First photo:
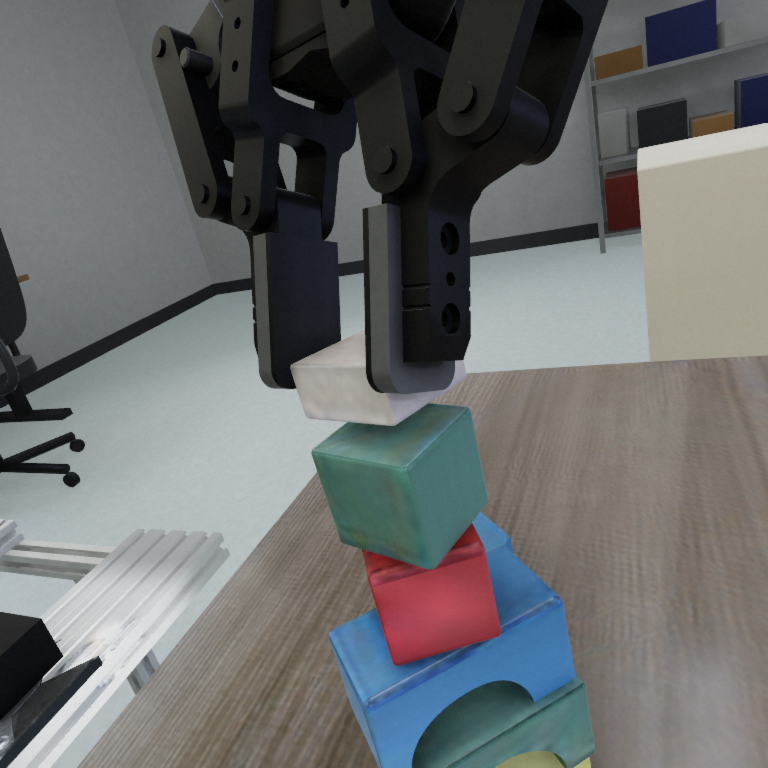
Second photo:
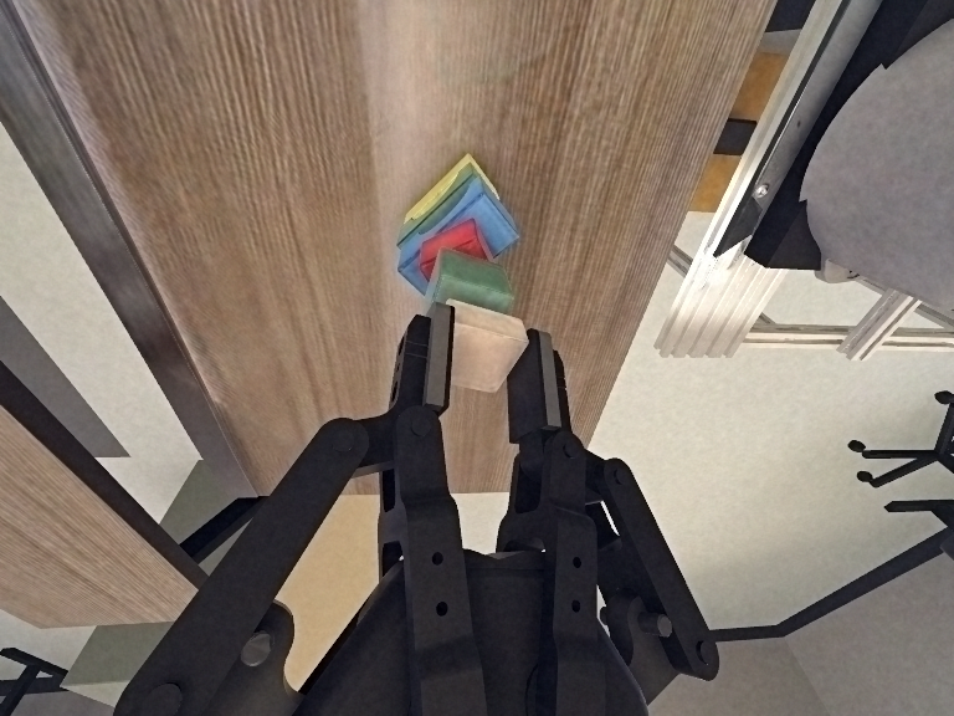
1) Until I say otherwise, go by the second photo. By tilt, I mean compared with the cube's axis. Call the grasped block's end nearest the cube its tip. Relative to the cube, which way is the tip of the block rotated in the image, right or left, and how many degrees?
Left, 2 degrees

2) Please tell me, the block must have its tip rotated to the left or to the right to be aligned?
To the right.

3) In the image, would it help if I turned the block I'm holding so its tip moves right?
Yes

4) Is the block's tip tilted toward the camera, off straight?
Yes.

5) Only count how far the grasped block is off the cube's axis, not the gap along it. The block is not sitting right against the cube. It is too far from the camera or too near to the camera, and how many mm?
Too far from the camera, by 5.6 mm.

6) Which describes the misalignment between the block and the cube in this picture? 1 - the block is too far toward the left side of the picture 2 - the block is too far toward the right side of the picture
2

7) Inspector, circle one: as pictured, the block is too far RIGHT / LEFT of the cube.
Right

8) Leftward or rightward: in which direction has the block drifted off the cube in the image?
Rightward

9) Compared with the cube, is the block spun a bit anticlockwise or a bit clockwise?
clockwise
